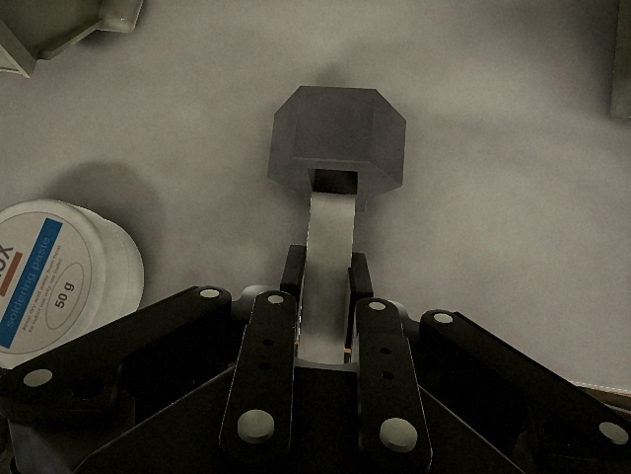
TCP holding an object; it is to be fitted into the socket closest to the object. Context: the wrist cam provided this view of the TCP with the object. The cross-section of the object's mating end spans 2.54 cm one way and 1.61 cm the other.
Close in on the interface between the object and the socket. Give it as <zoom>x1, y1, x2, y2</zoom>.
<zoom>220, 110, 550, 440</zoom>
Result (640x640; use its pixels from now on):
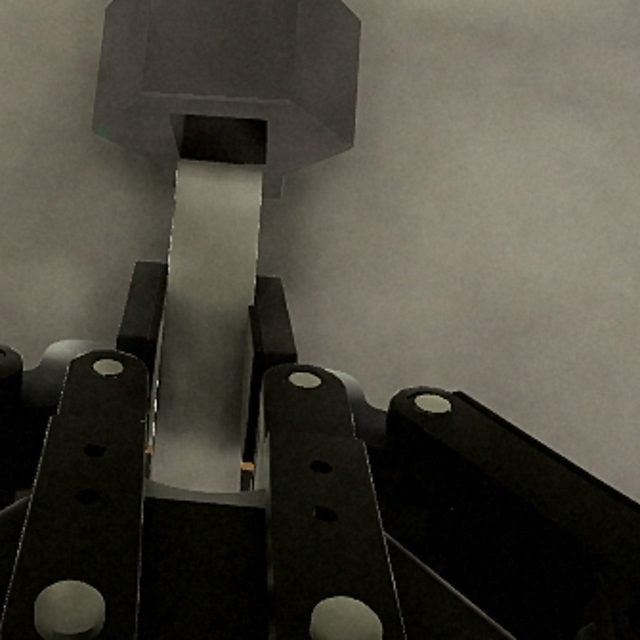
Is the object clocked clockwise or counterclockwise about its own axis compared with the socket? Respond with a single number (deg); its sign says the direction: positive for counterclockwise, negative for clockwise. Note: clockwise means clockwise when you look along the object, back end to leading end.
-6
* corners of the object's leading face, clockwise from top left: [178, 154], [264, 162], [251, 191], [175, 184]
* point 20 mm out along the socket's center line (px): [211, 246]
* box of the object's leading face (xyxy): [175, 154, 264, 191]
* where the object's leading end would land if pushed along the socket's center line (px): [218, 161]
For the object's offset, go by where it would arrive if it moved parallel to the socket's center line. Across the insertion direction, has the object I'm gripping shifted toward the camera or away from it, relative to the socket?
It has shifted away from the camera.
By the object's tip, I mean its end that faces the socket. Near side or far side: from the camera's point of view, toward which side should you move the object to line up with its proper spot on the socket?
Near side
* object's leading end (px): [217, 173]
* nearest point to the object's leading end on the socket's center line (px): [219, 154]
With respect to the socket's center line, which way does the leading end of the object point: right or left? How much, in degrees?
0 deg
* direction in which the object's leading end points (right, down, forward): [0.09, -0.98, 0.18]
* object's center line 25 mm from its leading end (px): [206, 298]
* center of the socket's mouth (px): [220, 140]
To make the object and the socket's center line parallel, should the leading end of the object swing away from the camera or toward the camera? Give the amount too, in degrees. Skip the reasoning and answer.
1 deg away
